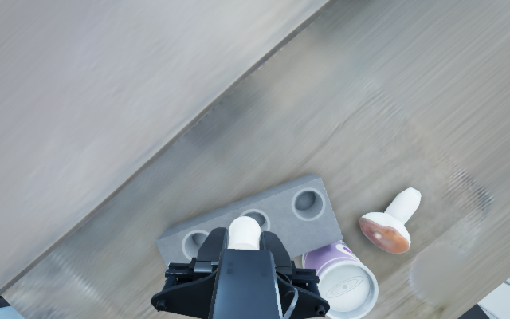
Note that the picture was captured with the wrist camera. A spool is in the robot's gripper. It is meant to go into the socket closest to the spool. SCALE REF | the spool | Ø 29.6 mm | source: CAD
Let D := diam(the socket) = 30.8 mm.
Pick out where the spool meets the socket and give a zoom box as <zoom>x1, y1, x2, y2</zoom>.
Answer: <zoom>200, 170, 300, 270</zoom>
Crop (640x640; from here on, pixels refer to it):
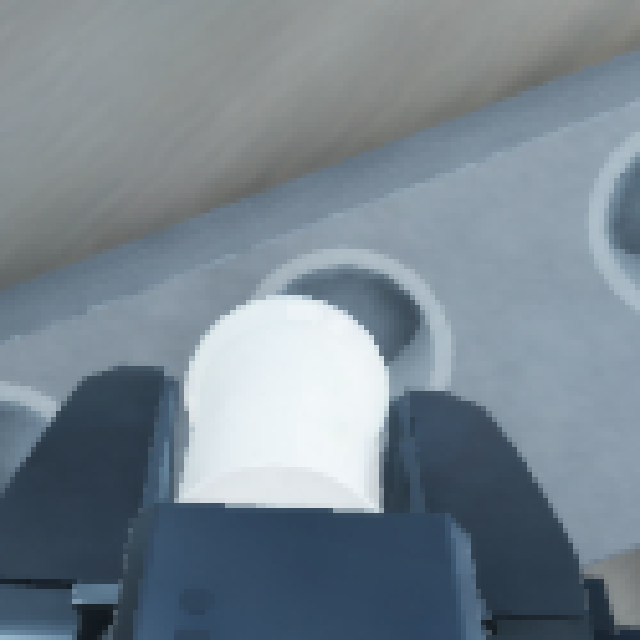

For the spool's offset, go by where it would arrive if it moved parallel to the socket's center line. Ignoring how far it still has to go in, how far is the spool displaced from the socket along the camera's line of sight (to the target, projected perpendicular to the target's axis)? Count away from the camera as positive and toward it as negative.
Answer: -5.7 mm

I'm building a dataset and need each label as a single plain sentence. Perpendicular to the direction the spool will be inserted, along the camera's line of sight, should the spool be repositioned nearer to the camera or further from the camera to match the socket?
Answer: It should be repositioned further from the camera.

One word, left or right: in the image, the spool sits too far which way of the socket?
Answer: left

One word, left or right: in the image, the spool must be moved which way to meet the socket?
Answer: right

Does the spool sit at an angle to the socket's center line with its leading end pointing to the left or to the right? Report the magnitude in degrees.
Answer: 0.3 degrees left

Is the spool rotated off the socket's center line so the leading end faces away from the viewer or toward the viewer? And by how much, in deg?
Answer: 4.3 degrees toward

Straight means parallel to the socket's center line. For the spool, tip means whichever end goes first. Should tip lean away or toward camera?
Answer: away
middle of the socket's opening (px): (343, 354)
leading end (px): (287, 389)
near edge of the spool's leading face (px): (290, 295)
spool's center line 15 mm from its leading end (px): (284, 439)
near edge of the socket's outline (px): (346, 265)
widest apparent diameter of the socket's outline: 182 px
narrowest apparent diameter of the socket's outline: 175 px
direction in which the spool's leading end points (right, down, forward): [-0.01, -0.15, 0.99]
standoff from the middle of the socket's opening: 30.0 mm
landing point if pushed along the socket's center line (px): (293, 320)
